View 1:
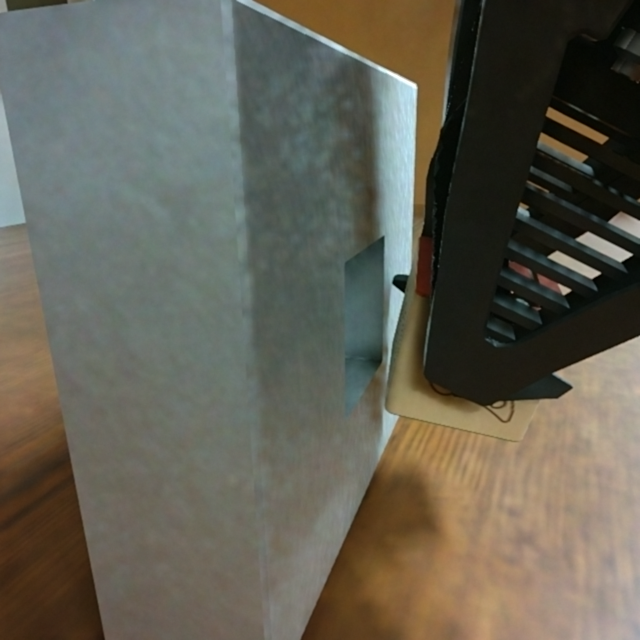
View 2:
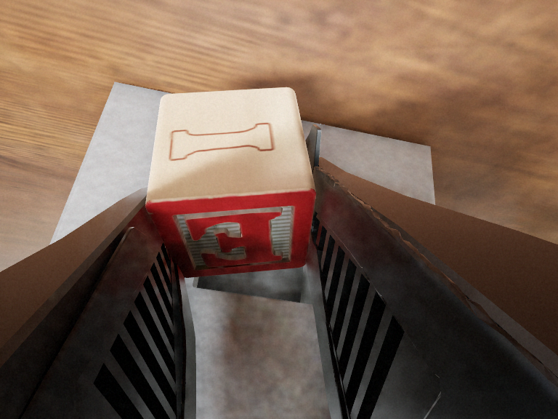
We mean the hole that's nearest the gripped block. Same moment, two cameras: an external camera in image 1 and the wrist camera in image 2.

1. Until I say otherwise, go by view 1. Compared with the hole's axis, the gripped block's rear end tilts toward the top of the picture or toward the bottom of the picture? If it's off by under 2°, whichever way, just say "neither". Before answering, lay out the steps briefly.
Leading end at (401,319)
10 mm back along its center line: (446,329)
If it were straight, that would be at (447,323)
The difference has a component of 5.5 px toward the bottom of the picture
At about 4.56 px/mm, that's 5.5 / 4.56 = 1.2 mm
Its rear end leans asin(1.2 / 10) = 7° that way, so its leading end points toward the top of the picture
=> down
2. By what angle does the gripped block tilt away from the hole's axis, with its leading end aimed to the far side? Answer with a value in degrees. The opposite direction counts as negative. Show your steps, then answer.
If it were straight, the gripped block would be seen about 80° from end-on
It's seen about 93° from end-on
Its rear end leans 93 - 80 = 13° to the far side, so its leading end points to the near side
=> -13
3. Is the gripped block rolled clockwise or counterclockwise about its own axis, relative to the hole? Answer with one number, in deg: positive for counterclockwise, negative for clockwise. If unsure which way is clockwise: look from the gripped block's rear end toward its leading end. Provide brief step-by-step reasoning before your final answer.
Across its leading end, its midline runs from (388,372) to (416,259)
Matched to the hole, that would run from (387,379) to (416,255)
So it's rolled about 11° counterclockwise
=> 11
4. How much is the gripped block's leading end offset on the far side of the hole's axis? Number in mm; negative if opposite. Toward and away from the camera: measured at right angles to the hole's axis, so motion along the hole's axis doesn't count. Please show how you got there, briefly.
View 1: leading end at (401,319), hole at (366,320)
View 2: leading end at (241,221), hole at (261,238)
Let g be the gap along the axis, d the offset away from view 1's camera, and s the offset downward in view 1
s ≈ -0.8 mm
In view 1 it looks 7.7 mm out along the axis: 0.97 g + 0.24 d = 7.7
In view 2 it looks -6.7 mm across the axis (right is positive): -1.0 d + 0.09 s = -6.7
Solving: g = 6.3 mm, d = 6.6 mm
=> 6.6
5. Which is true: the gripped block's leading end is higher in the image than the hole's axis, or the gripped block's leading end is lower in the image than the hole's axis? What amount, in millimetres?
higher, 0.8 mm
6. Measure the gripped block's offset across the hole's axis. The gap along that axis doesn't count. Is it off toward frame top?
Yes
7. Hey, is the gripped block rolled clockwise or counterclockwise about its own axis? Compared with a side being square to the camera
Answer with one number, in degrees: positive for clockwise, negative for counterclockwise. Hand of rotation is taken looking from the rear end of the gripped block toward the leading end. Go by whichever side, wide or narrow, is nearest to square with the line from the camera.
-30
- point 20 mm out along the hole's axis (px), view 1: (462,329)
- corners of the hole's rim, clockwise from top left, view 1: (344,262), (384,234), (382,361), (345,421)
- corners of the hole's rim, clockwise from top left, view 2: (214,178), (320,197), (313,304), (192,287)
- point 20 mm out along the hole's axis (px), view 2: (273,209)
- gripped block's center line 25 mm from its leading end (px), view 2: (231,153)
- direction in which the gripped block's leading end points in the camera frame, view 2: [-0.01, 0.59, 0.81]
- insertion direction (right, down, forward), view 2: [-0.17, 0.40, 0.90]
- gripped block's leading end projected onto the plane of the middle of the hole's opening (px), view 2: (239,230)
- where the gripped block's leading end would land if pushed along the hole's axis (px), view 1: (374,317)
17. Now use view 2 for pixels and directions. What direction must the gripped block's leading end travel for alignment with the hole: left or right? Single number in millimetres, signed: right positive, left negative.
6.7
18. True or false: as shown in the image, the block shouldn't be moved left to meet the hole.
True
